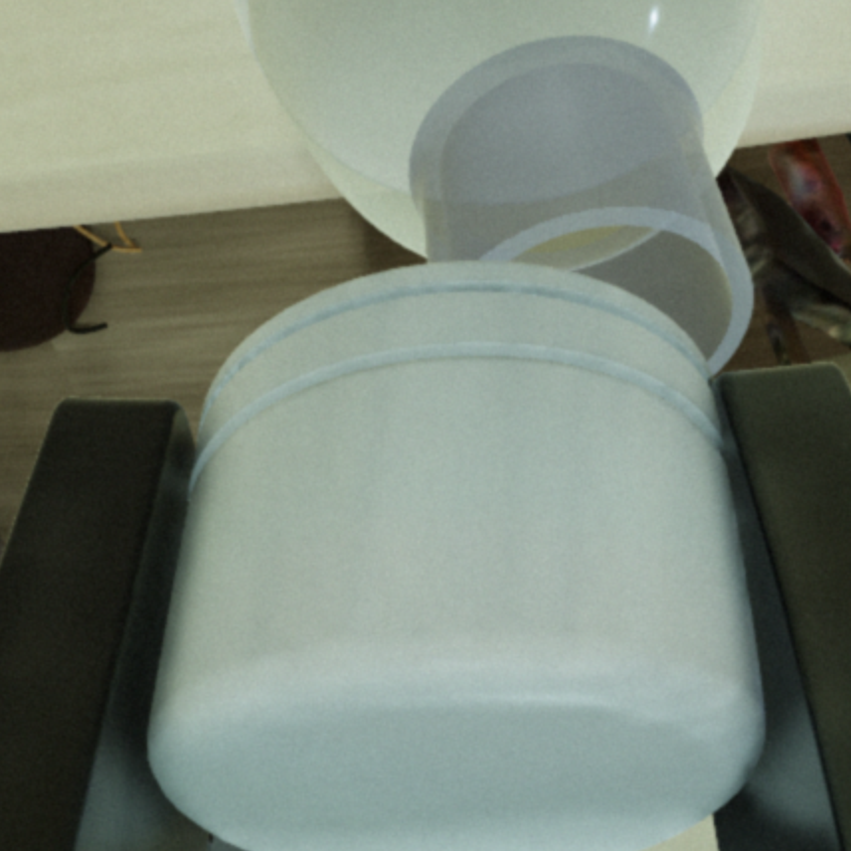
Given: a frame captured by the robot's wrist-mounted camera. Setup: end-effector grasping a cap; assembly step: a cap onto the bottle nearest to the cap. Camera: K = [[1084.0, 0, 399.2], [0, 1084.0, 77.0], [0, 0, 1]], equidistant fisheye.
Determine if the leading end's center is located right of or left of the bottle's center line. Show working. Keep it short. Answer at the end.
Leading end at (459, 446), bottle at (595, 333)
Gap along the axis ≈ 14.7 mm
Pushed straight on, it lands at (443, 281)
Its miss has a component of 141.2 px left
Scale that way ≈ 13.73 px/mm
Offset = 141.2 / 13.73 = 10.3 mm
Final answer: Left
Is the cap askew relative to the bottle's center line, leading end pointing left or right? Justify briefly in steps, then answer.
Leading end at (459, 446)
20 mm back along its center line: (468, 746)
If it were straight, that would be at (489, 751)
The difference has a component of 18.4 px left
At about 20.26 px/mm, that's 18.4 / 20.26 = 0.9 mm
Its back end leans asin(0.9 / 20) = 3° that way, so its leading end points right
Final answer: Right
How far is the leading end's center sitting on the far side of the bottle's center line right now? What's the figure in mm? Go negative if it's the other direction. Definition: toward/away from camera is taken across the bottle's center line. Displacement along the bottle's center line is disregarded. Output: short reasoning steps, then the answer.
Leading end at (459, 446), bottle at (595, 333)
Gap along the axis ≈ 14.7 mm
Pushed straight on, it lands at (443, 281)
Its miss has a component of 78.8 px closer to the camera
Scale that way ≈ 9.43 px/mm
Offset = 78.8 / 9.43 = 8.4 mm
Final answer: -8.4
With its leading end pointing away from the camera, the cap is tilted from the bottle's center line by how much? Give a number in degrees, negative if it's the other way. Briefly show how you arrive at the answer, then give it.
Leading end at (459, 446)
20 mm back along its center line: (468, 746)
If it were straight, that would be at (489, 751)
The difference has a component of 7.0 px closer to the camera
At about 7.12 px/mm, that's 7.0 / 7.12 = 1.0 mm
Its back end leans asin(1.0 / 20) = 3° that way, so its leading end points farther from the camera
Final answer: +3
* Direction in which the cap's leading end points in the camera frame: [0.02, -0.51, 0.86]
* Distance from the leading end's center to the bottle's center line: 13.2 mm
